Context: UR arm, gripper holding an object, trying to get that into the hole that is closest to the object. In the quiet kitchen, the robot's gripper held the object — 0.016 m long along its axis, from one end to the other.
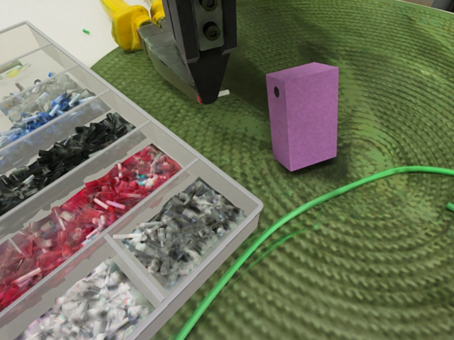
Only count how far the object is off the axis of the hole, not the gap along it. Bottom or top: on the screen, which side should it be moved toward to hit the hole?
bottom

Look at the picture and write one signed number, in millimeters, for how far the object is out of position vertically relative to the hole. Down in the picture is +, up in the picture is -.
-6 mm

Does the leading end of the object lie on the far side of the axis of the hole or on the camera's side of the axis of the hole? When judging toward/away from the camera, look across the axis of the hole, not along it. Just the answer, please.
far side

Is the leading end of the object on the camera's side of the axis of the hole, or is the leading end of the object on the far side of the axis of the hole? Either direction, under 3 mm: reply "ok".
far side

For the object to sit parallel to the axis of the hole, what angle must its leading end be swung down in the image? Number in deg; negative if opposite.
0

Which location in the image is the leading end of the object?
[228, 91]

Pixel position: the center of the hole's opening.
[276, 91]

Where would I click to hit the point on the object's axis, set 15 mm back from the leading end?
[199, 99]

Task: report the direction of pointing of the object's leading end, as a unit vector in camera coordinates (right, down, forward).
[0.93, -0.29, 0.22]

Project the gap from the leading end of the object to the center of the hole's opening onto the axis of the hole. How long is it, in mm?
19 mm

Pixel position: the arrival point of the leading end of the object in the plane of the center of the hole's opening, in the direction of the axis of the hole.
[263, 82]

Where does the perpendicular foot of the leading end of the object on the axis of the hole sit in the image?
[239, 101]

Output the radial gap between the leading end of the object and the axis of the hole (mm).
14 mm
